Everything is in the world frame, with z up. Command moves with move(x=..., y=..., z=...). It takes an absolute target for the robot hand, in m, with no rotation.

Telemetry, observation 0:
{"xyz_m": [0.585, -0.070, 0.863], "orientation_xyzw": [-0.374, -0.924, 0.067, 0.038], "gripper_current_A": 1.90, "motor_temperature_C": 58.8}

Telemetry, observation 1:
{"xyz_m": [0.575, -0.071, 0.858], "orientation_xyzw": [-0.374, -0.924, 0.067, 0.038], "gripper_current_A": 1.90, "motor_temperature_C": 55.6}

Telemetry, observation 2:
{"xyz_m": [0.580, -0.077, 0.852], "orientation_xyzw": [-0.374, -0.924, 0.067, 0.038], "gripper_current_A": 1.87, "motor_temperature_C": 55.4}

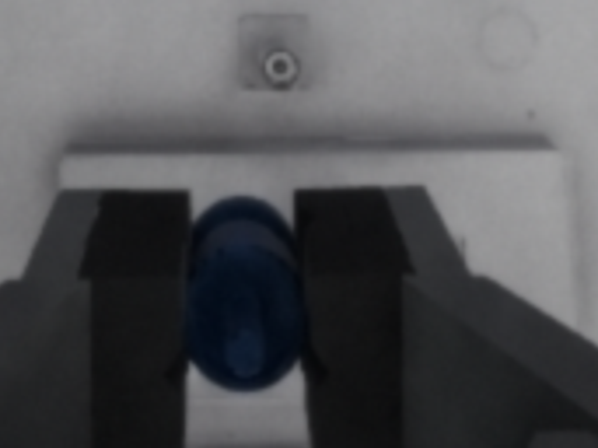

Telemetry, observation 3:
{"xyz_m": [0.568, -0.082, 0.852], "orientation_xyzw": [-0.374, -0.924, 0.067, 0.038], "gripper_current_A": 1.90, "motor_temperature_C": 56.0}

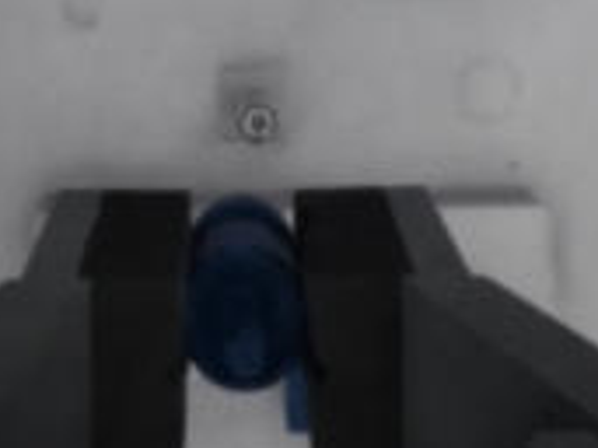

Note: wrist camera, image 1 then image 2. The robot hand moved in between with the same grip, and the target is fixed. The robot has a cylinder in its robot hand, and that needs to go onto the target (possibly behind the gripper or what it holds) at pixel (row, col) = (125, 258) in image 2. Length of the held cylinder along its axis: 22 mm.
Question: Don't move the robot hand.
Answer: move(x=0.568, y=-0.082, z=0.852)
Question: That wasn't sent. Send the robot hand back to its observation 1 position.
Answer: move(x=0.575, y=-0.071, z=0.858)
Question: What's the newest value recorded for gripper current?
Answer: 1.90 A
